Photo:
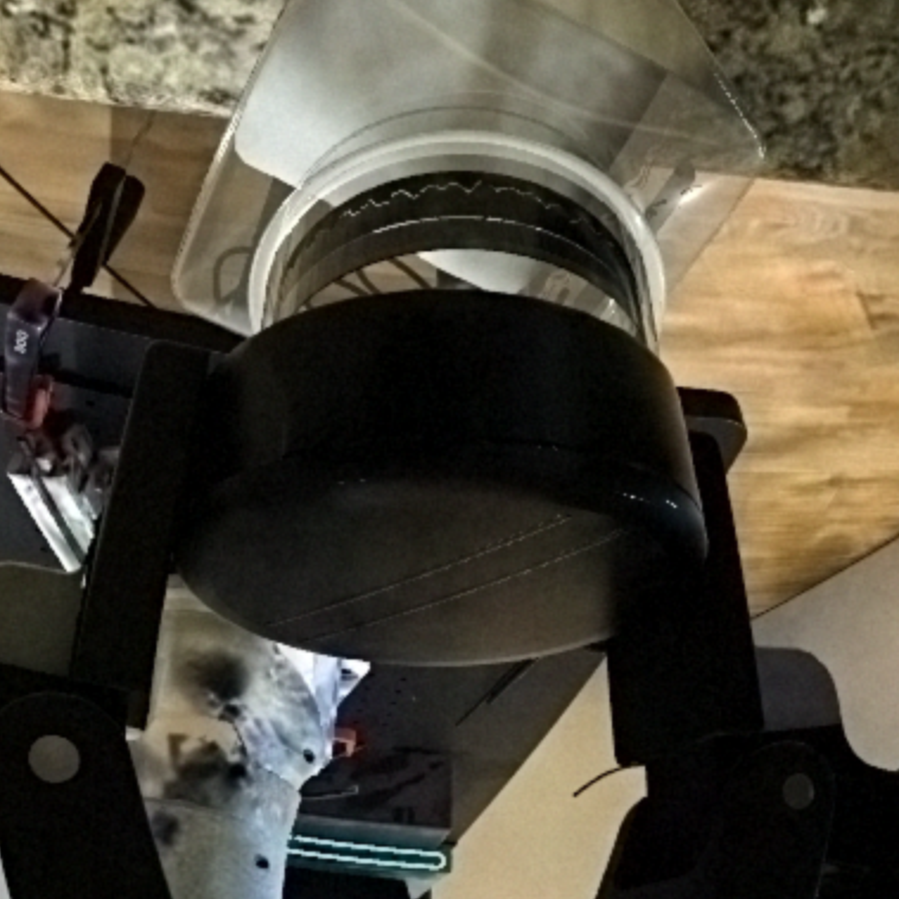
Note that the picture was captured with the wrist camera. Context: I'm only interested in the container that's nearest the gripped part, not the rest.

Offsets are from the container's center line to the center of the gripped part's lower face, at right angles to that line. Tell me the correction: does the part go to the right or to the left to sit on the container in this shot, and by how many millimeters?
To the right, 2.3 millimeters
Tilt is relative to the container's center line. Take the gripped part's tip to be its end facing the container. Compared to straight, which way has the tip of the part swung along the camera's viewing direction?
Toward the camera
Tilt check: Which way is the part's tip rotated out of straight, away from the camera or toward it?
The tip is rotated 11° toward the camera.
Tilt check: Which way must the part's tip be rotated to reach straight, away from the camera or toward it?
The tip must be rotated 11° away from the camera.
